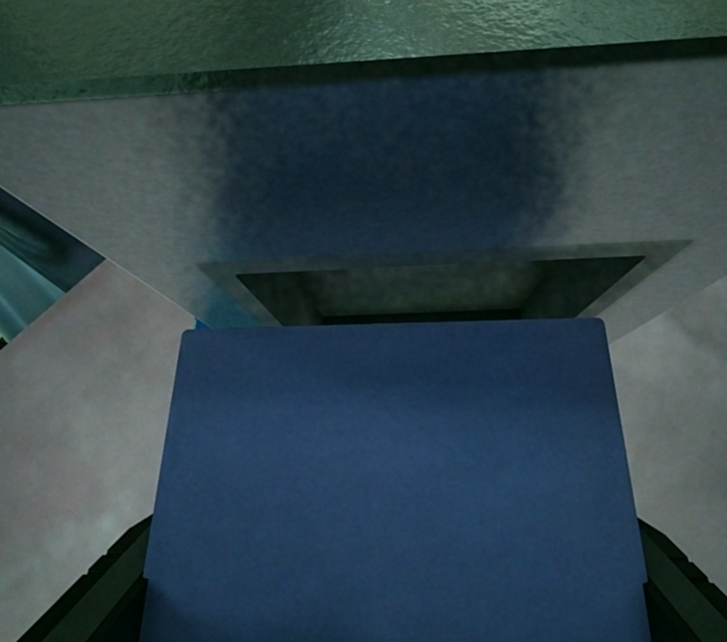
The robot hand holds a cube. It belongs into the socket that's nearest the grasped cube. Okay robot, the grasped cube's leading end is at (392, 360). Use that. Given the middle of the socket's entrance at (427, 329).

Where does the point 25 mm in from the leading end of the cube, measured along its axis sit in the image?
(395, 468)
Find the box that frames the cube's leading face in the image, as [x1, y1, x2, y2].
[180, 315, 605, 382]
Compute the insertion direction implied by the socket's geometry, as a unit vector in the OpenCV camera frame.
[-0.02, -0.94, 0.33]
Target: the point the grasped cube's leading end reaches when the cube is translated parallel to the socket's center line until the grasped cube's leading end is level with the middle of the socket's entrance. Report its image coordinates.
(391, 324)
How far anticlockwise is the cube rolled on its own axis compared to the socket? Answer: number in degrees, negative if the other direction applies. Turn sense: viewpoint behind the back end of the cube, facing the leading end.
-2
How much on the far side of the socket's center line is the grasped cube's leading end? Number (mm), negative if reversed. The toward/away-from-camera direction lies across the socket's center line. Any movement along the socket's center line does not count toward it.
-6
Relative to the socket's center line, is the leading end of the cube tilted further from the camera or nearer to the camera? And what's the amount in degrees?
3° nearer
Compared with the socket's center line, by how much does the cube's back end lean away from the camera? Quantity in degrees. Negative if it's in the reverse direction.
3
